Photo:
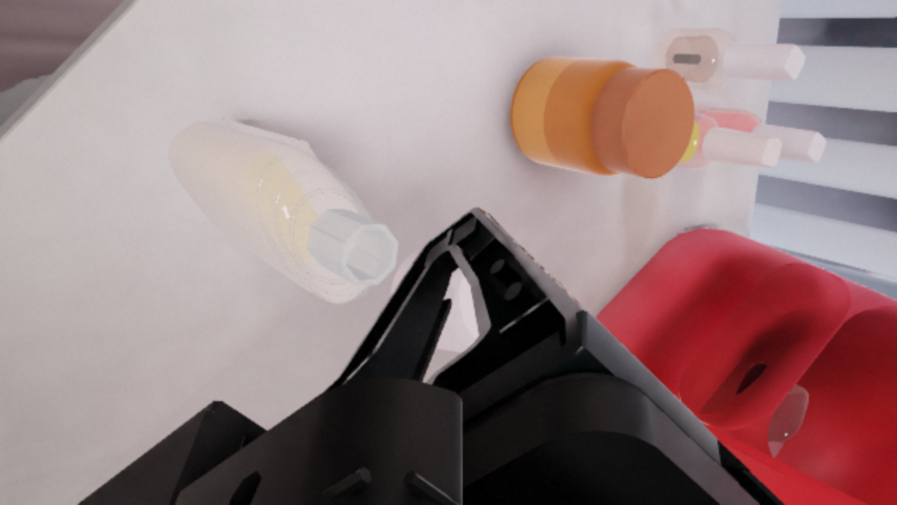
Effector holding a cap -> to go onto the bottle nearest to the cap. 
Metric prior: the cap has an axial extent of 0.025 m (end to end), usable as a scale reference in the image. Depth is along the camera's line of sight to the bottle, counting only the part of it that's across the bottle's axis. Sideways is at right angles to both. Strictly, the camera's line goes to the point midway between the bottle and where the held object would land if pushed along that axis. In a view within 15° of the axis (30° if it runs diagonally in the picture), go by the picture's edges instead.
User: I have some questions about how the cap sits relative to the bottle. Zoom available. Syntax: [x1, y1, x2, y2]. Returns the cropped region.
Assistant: [230, 120, 530, 420]
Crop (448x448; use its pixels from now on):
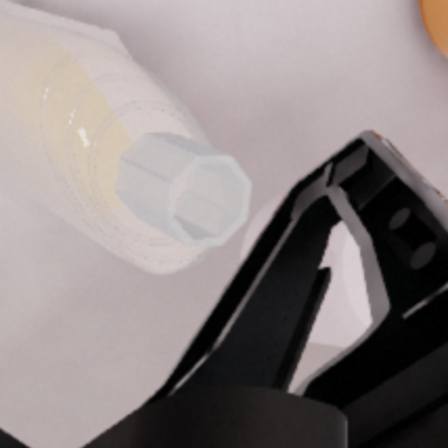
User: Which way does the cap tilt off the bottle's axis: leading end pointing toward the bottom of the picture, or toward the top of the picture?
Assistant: Down
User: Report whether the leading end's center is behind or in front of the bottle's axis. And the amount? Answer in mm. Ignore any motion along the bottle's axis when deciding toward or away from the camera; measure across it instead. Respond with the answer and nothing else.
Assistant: In front, 5 mm
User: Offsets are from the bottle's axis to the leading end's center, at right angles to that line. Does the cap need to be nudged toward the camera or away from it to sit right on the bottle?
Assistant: Away from it
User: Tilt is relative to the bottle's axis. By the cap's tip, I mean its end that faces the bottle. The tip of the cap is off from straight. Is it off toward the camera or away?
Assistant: away
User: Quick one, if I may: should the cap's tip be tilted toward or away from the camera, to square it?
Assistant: Toward
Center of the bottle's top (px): (209, 201)
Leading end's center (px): (307, 264)
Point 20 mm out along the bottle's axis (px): (274, 233)
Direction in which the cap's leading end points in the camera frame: [-0.54, 0.05, 0.84]
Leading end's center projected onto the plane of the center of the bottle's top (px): (183, 200)
